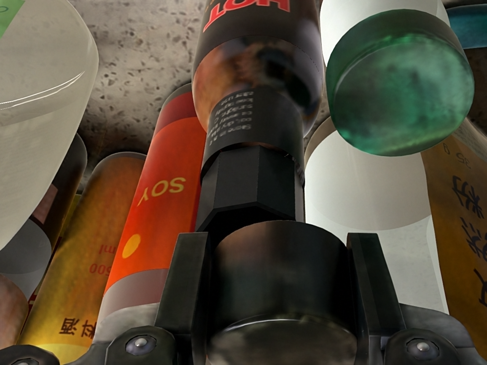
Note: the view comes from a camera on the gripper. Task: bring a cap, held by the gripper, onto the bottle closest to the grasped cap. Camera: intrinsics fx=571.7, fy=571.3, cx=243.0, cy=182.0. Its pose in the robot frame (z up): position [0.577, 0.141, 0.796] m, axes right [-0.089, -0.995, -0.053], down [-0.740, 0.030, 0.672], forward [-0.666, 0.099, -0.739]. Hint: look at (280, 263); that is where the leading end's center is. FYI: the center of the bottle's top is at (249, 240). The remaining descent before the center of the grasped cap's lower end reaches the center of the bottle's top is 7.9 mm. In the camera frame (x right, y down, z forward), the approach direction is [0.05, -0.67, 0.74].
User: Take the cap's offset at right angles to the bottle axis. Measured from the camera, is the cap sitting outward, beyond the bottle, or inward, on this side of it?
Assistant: Inward

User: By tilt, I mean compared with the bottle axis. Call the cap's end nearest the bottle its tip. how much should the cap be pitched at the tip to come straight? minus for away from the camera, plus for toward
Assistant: -4°

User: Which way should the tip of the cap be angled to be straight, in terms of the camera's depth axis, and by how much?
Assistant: Away from the camera, 4°

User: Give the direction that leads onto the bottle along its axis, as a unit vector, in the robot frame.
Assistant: [0.00, 0.00, -1.00]

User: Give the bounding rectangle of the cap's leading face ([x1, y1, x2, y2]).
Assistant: [211, 219, 350, 301]

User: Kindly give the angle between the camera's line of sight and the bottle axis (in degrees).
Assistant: 48

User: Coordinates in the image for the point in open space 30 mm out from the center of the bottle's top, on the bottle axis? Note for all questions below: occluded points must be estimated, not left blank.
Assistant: (243, 343)

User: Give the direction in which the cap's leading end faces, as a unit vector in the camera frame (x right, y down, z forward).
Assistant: [0.03, -0.72, 0.69]

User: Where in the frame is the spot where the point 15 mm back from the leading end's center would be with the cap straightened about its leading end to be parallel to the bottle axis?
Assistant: (280, 315)

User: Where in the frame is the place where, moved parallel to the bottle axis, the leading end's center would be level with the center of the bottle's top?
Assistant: (280, 239)

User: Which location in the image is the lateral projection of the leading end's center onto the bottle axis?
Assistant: (247, 264)
